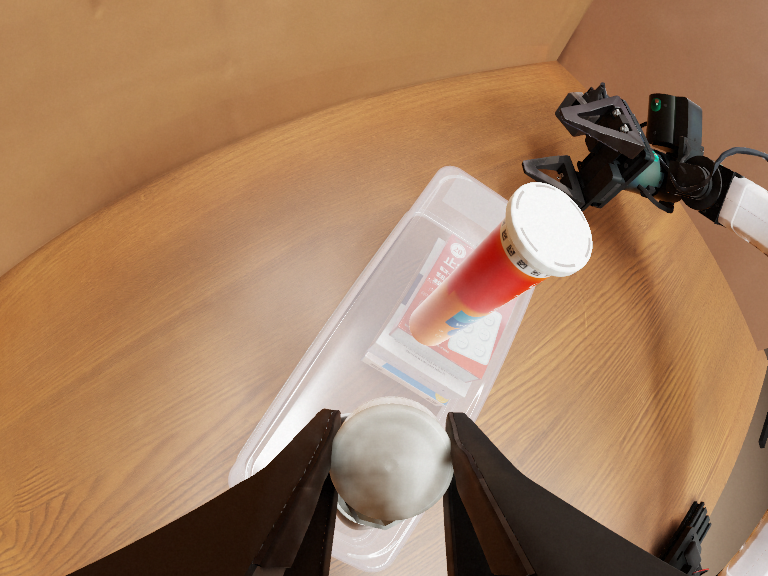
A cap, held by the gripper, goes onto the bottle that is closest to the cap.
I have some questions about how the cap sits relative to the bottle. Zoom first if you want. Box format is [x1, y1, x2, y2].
[220, 276, 520, 576]
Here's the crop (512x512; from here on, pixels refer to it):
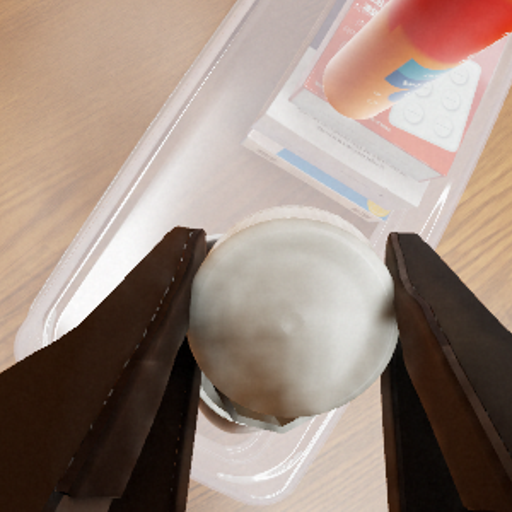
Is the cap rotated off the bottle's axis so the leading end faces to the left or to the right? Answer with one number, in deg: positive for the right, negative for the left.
+12.9
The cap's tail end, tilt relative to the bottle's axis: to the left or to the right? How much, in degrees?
12.9° left
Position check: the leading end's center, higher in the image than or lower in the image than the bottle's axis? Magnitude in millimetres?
14.8 mm higher
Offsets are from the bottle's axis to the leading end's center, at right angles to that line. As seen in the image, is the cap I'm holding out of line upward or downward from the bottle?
upward
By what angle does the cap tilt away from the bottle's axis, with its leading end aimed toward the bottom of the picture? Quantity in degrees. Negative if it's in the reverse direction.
-8.0
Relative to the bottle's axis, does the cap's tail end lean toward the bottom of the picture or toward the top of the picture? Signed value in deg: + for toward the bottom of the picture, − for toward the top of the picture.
+8.0
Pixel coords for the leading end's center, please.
(292, 297)
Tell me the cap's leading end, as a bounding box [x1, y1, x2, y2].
[198, 205, 387, 384]
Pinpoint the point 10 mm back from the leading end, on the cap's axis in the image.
(292, 313)
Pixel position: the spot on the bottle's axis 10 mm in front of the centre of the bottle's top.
(290, 383)
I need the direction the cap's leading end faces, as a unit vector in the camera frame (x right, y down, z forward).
[0.02, 0.21, 0.98]
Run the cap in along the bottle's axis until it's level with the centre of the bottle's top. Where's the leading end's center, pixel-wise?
(276, 291)
